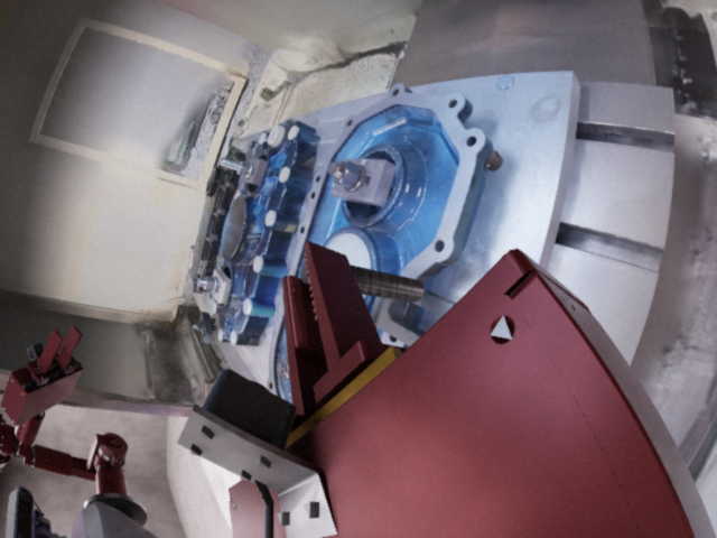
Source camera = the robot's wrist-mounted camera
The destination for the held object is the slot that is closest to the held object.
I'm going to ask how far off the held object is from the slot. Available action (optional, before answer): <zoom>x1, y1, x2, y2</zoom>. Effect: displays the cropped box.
<zoom>340, 200, 490, 350</zoom>
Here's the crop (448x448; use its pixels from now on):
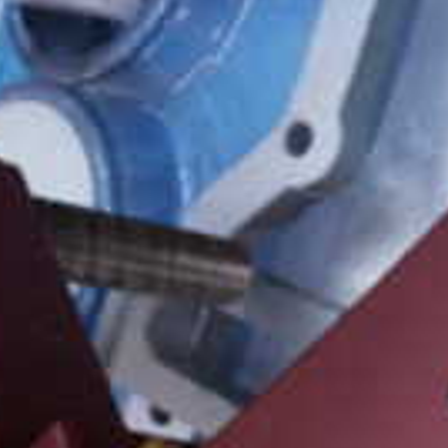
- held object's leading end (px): (225, 272)
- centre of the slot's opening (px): (218, 353)
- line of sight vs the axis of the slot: 38°
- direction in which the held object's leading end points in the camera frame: [0.74, 0.16, 0.66]
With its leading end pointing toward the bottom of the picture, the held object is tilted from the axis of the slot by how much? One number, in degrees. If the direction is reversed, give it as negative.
-1
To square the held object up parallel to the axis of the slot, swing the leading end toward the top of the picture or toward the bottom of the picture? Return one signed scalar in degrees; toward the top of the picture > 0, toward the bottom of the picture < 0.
-1
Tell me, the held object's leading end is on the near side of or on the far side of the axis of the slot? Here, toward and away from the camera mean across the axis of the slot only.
near side
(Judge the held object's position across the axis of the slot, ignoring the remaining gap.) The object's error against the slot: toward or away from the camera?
Toward
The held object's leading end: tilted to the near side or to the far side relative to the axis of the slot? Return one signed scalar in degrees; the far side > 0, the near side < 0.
1
